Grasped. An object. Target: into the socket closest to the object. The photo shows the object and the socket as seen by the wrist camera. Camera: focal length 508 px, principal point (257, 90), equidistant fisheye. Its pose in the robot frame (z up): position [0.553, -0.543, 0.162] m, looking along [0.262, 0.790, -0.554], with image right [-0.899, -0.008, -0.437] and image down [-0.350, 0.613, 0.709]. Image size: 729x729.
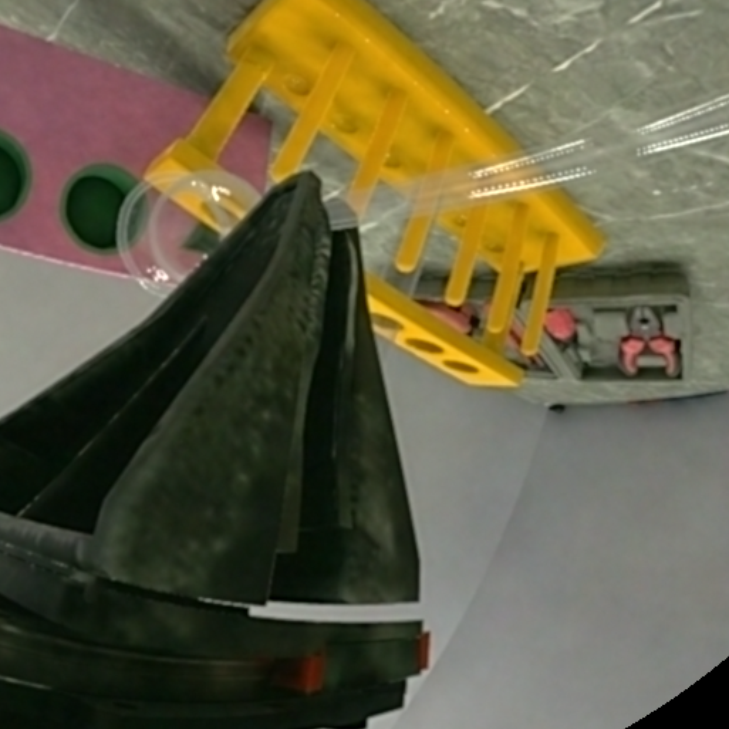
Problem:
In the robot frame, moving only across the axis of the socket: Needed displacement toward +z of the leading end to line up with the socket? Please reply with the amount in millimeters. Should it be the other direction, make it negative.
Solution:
-19

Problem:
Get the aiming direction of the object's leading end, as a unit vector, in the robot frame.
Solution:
[0.65, 0.76, 0.08]

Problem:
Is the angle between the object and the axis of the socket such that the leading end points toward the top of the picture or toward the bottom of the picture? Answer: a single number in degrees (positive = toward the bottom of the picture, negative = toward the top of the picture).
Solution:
+1

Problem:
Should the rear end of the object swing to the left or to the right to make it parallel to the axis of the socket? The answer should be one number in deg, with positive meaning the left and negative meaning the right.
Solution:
+7

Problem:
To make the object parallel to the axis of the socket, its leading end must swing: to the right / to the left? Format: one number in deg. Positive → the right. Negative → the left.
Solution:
+7

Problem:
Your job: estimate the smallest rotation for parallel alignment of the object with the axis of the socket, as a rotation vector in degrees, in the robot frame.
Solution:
[-4, 3, 5]

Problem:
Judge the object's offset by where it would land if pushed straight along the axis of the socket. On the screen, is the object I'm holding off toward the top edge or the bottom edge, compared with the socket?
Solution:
bottom

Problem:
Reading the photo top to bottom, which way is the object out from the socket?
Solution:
Toward the bottom
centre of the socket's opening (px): (105, 209)
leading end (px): (175, 235)
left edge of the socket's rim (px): (64, 204)
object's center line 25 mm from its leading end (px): (225, 229)
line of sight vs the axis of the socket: 16°
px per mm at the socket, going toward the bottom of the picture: 2.0
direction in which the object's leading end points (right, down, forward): [-0.63, 0.29, 0.72]
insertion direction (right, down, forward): [-0.53, 0.29, 0.80]

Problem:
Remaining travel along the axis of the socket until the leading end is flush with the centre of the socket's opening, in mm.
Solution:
Unclear from this far: roughly 94 to 120 mm. A closer look would settle it.
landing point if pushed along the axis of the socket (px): (87, 244)
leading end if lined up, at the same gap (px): (200, 177)
